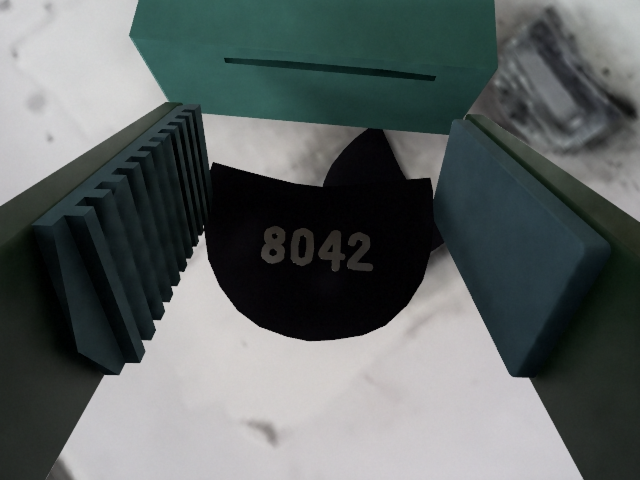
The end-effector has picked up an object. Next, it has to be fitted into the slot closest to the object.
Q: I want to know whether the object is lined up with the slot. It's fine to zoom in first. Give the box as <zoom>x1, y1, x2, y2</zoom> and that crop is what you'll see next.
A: <zoom>130, 0, 520, 390</zoom>
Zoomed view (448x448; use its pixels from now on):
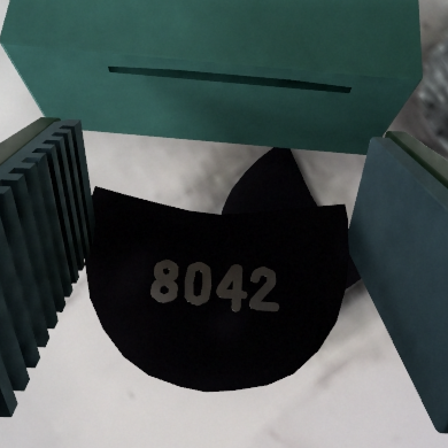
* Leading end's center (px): [220, 194]
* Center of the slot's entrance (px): [229, 78]
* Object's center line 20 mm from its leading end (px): [212, 285]
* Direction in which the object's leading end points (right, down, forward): [0.08, -0.96, 0.28]
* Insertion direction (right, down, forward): [0.08, -0.96, 0.26]
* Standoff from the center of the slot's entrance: 27 mm
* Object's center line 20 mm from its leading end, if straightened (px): [212, 286]
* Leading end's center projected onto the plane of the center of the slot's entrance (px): [230, 84]
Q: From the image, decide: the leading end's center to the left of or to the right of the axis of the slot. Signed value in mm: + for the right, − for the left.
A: 0
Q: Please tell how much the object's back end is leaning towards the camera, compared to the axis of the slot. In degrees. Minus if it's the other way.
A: +1
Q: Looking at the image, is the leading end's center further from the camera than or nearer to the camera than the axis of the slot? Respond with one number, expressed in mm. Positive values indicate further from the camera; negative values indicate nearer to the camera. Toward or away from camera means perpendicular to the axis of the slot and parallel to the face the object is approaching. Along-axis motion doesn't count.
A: +2
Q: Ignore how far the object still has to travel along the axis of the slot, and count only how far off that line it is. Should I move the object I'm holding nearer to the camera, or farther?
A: I should move it nearer.
